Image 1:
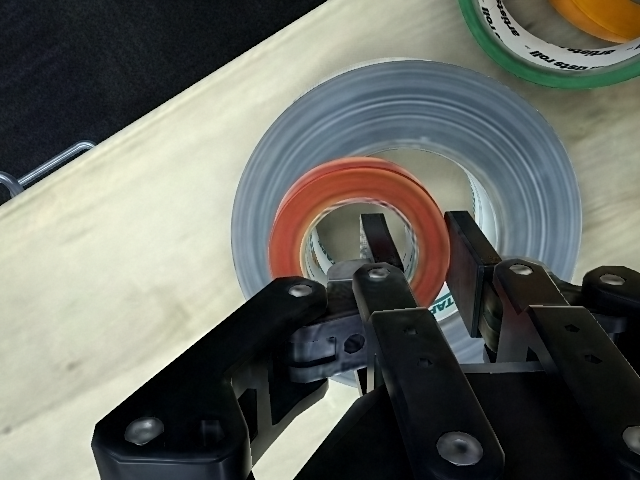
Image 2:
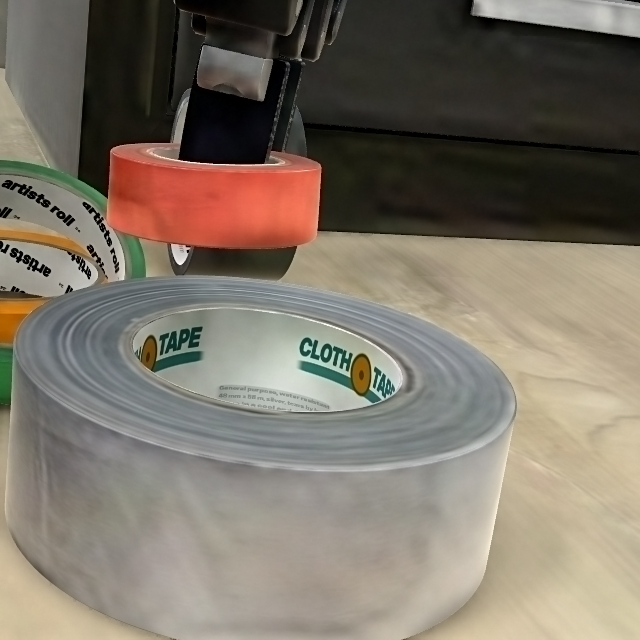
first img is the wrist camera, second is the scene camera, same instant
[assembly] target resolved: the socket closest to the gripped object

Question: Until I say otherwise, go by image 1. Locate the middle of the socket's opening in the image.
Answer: (401, 243)
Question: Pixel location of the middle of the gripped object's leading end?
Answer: (356, 238)
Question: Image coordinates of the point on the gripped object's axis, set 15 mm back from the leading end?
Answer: (360, 252)
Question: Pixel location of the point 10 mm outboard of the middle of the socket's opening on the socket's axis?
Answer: (403, 252)
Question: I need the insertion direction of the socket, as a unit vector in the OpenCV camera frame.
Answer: [0.06, -0.34, 0.94]
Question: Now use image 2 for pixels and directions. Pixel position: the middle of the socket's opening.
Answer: (267, 355)
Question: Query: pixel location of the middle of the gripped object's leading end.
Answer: (211, 228)
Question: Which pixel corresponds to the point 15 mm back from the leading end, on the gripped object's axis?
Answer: (215, 170)
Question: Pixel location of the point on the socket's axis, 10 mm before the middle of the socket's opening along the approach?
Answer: (272, 322)
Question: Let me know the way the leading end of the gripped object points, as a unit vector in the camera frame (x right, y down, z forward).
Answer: [-0.09, 0.97, 0.25]
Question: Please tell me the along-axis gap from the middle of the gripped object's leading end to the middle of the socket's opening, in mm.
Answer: 38.6 mm
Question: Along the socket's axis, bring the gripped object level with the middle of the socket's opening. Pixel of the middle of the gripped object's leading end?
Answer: (196, 366)
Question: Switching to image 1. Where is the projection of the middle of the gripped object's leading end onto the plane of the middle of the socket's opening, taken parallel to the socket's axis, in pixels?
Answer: (356, 205)
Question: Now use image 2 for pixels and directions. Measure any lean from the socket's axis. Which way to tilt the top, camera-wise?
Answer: Toward the camera.
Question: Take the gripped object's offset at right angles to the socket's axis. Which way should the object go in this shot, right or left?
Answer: It should go right.
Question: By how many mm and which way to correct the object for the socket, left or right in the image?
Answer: 19.1 mm right
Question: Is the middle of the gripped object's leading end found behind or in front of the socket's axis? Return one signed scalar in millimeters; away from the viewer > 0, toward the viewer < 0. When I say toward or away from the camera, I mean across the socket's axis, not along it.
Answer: -14.6
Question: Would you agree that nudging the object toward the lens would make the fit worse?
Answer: Yes
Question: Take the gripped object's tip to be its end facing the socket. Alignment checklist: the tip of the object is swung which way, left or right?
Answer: right
